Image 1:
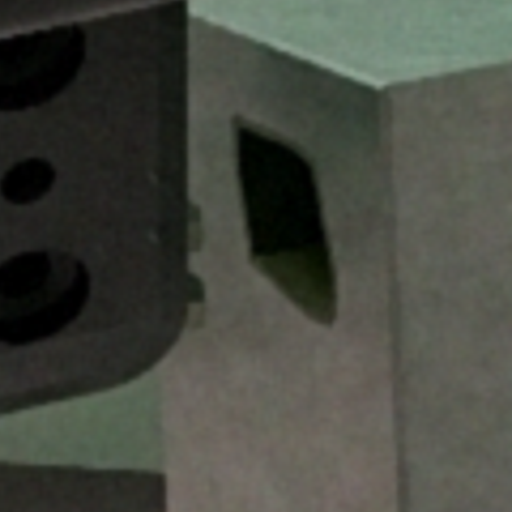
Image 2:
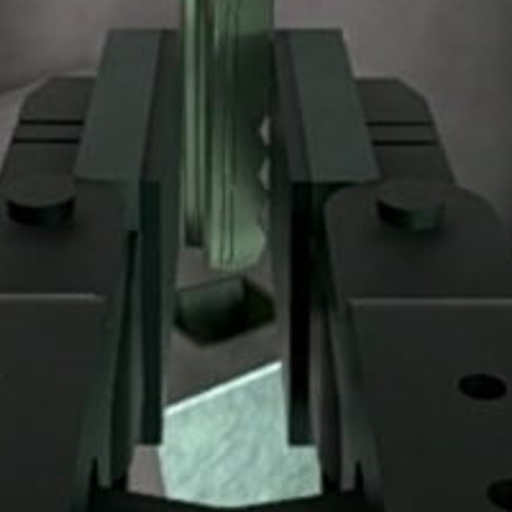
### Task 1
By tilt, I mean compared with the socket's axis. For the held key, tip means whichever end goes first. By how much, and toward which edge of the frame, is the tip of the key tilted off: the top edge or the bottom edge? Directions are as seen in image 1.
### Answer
6.3° toward the bottom edge
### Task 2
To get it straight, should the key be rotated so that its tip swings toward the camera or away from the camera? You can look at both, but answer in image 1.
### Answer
Away from the camera
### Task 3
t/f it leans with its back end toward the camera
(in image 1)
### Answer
false
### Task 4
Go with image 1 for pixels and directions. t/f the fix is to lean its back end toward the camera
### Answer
true
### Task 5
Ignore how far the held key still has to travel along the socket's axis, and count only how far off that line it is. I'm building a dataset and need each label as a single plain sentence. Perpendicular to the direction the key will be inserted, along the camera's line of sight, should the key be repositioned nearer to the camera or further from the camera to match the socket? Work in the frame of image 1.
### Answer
It should be repositioned nearer to the camera.
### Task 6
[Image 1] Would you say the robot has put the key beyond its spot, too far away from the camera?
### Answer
Yes
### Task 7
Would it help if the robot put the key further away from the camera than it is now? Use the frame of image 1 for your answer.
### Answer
No
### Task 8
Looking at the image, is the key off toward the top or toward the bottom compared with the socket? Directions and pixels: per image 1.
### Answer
It's off toward the bottom of the image.
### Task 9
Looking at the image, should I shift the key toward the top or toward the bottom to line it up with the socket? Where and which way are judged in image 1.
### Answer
Shift it toward the top of the image.
